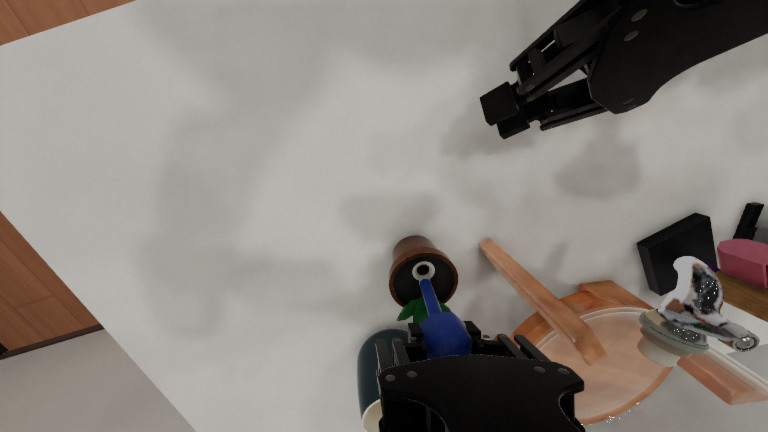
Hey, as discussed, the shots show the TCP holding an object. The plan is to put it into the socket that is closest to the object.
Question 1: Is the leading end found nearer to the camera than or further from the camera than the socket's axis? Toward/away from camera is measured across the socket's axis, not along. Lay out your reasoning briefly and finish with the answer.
Leading end at (423, 279), socket at (423, 271)
Gap along the axis ≈ 3.1 mm
Pushed straight in, it lands at (422, 277)
Its miss has a component of 5.5 px further from the camera
Scale that way ≈ 0.88 px/mm
Offset = 5.5 / 0.88 = 6.2 mm
Answer: Further
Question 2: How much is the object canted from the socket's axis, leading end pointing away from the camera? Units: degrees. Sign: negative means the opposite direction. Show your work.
Leading end at (423, 279)
50 mm back along its center line: (435, 315)
If it were straight, that would be at (436, 317)
The difference has a component of 1.9 px nearer to the camera
At about 1.01 px/mm, that's 1.9 / 1.01 = 1.9 mm
Its rear end leans asin(1.9 / 50) = 2° that way, so its leading end points further from the camera
Answer: 2
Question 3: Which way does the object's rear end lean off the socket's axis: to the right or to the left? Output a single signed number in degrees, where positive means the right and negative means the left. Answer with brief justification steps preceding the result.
Leading end at (423, 279)
50 mm back along its center line: (435, 315)
If it were straight, that would be at (436, 317)
The difference has a component of 0.4 px to the left
At about 1.3 px/mm, that's 0.4 / 1.3 = 0.3 mm
Its rear end leans asin(0.3 / 50) = 0° that way
Answer: 0
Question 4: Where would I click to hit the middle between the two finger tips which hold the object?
(441, 335)
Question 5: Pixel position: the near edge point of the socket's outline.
(421, 265)
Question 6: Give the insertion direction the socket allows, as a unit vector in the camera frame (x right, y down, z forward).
[-0.06, -0.35, 0.93]
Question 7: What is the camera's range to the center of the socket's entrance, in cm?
25.3 cm
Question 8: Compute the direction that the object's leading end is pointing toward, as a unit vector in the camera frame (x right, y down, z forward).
[-0.04, -0.32, 0.95]
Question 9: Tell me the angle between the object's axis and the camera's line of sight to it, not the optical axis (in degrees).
34
